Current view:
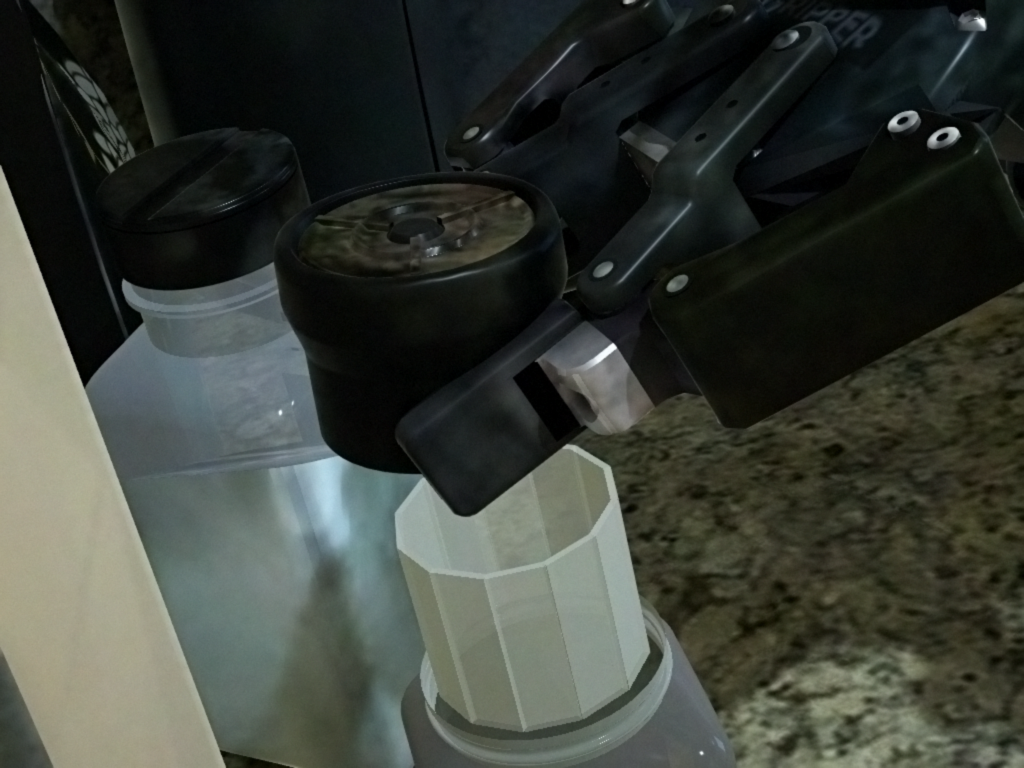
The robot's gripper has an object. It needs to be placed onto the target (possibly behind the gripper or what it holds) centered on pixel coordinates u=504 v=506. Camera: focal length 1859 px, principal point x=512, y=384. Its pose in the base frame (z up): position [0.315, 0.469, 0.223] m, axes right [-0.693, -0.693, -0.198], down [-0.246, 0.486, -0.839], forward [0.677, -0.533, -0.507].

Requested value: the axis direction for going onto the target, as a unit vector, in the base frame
[0.00, 0.00, -1.00]
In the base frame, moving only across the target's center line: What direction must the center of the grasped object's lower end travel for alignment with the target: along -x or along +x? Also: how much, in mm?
22 mm -x
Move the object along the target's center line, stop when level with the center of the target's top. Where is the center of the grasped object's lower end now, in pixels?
x=454, y=451
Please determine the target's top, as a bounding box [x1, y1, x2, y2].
[394, 441, 615, 576]
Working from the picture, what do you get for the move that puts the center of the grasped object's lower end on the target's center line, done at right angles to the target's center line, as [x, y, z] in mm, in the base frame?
[-21.5, 7.9, 0.0]
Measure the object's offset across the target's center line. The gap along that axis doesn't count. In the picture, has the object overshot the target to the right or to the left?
It has overshot to the left.
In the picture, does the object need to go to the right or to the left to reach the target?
It needs to go to the right.
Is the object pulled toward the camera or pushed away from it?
pushed
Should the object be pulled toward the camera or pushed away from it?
pulled
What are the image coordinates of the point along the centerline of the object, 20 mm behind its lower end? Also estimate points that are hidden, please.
x=429, y=316
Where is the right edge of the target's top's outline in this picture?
x=616, y=477
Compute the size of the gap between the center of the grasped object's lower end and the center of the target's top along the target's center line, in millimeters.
9
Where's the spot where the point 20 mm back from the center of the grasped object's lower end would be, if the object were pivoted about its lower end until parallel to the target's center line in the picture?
x=420, y=320
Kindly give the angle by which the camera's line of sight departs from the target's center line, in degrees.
56
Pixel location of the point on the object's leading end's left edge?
x=320, y=432
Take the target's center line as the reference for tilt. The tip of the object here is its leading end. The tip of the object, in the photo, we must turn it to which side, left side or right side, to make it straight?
right
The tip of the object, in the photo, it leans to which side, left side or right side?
left
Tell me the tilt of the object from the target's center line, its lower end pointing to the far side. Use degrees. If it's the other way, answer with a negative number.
-2
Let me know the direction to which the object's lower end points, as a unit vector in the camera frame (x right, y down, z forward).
[0.11, 0.88, 0.47]
